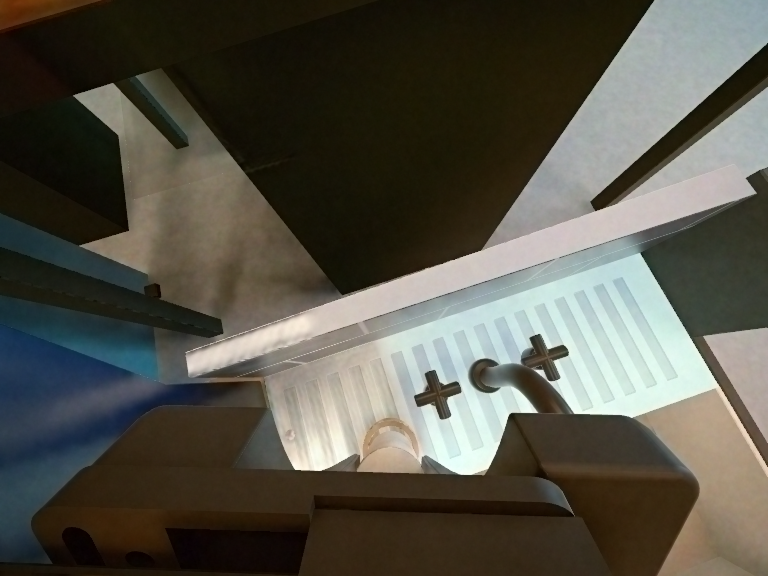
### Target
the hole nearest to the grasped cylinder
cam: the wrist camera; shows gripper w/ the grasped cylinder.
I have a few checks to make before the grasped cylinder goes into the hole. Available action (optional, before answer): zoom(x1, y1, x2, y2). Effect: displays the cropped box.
zoom(360, 390, 470, 500)
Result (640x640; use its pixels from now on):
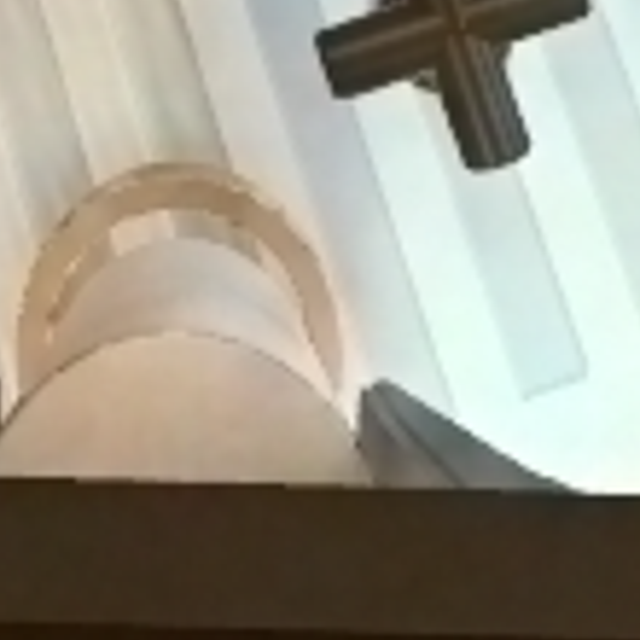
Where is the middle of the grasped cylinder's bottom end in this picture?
x=181, y=382
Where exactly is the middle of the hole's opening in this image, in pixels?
x=178, y=352
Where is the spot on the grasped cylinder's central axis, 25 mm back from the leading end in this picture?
x=180, y=418
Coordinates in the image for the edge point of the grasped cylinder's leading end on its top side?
x=180, y=237
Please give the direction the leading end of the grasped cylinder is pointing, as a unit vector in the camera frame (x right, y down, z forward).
[0.02, 0.35, 0.94]
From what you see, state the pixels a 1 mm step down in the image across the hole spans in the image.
9.0
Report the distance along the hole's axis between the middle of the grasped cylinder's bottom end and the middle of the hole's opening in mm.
Unclear from nearly end-on: roughly 18 to 45 mm. A side view would settle it.
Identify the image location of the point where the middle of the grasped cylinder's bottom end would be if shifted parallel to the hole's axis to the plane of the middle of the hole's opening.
x=183, y=337
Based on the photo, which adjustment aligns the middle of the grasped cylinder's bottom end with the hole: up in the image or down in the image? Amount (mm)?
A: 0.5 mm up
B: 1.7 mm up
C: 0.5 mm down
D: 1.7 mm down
D
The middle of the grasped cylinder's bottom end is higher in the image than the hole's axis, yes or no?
yes
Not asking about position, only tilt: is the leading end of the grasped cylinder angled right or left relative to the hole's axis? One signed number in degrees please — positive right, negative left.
0
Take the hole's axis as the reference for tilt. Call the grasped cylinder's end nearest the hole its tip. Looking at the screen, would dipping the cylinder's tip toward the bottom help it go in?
No
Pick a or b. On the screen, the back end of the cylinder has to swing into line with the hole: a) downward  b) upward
a
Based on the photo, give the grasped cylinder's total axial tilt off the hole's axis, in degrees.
5
